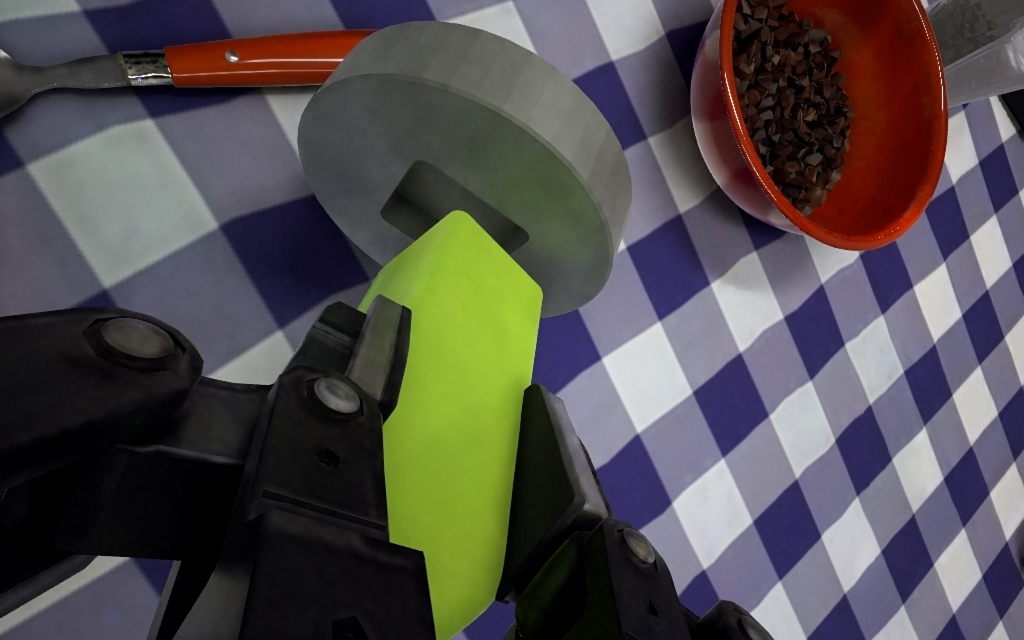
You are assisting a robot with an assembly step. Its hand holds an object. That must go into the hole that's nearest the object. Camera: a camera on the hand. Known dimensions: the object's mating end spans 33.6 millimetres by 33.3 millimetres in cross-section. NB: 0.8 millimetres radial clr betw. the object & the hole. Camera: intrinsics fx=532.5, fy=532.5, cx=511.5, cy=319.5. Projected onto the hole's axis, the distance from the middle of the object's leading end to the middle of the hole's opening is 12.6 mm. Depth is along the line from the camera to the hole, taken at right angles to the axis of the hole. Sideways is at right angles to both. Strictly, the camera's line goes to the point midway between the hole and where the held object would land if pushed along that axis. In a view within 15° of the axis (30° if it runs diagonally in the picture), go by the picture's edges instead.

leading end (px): (462, 279)
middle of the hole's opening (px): (450, 225)
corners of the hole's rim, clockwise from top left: (418, 154), (534, 236), (475, 280), (377, 215)
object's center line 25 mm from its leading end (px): (440, 340)
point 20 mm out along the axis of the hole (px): (420, 282)
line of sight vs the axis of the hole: 57 deg
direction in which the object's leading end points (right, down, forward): [0.13, -0.62, 0.77]
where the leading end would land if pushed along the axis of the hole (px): (479, 244)

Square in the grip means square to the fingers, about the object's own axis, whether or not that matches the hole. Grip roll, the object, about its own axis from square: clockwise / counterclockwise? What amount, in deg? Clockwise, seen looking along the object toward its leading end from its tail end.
13 deg clockwise

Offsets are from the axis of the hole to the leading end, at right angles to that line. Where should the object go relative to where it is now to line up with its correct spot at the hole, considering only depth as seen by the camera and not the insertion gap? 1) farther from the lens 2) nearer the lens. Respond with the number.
2

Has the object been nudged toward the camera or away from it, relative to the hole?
Away from it

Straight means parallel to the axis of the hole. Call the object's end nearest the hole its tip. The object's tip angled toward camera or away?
away

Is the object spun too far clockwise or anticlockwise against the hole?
clockwise

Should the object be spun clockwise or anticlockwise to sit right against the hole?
anticlockwise

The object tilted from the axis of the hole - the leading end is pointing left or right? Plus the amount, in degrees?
3 deg left

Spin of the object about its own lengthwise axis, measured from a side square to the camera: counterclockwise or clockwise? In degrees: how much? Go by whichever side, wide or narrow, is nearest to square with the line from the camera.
29 deg clockwise
